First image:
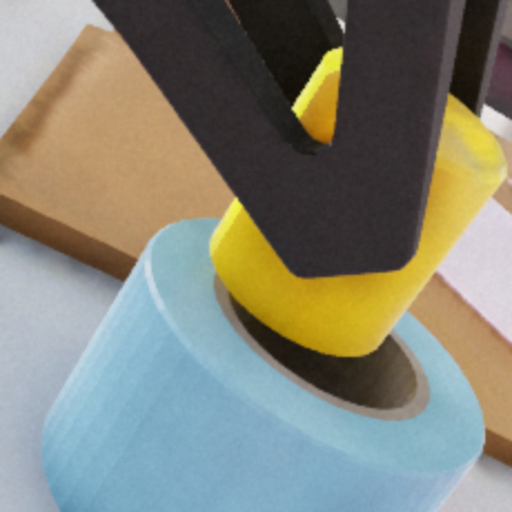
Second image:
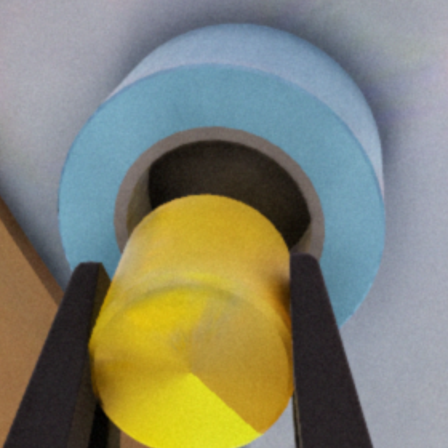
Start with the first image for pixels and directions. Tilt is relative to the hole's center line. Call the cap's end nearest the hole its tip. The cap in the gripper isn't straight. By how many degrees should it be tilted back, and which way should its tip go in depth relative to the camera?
5°, tip toward the camera
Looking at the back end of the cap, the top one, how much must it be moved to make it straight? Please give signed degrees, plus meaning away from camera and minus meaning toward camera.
+5°
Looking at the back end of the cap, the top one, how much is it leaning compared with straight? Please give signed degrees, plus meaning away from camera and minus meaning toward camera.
-5°
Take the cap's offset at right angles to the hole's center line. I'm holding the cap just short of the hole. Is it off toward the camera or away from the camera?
It's off away from the camera.
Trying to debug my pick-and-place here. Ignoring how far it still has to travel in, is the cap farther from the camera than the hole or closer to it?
Farther
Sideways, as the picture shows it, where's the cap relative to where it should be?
Too far left
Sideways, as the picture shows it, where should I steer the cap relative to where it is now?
Further right
